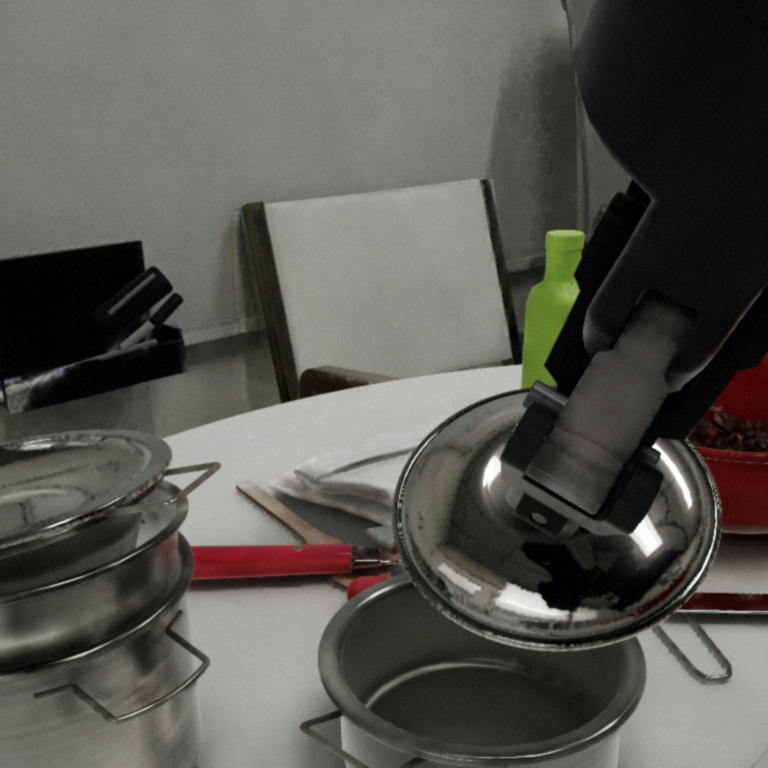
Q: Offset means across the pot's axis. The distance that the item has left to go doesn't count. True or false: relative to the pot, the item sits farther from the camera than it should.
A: True
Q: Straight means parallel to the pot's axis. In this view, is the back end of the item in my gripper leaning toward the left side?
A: Yes
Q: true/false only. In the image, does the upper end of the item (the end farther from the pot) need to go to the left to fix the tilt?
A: false
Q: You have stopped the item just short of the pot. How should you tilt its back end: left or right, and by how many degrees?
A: Right, 4°
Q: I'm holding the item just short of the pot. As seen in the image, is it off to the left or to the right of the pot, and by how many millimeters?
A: To the right, 20.3 mm
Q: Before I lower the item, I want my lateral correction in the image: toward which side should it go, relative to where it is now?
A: The left.
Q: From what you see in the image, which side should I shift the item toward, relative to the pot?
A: The left
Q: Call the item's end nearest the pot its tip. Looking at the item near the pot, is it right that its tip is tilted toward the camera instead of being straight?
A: No
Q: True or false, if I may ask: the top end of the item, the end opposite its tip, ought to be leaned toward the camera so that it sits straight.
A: False
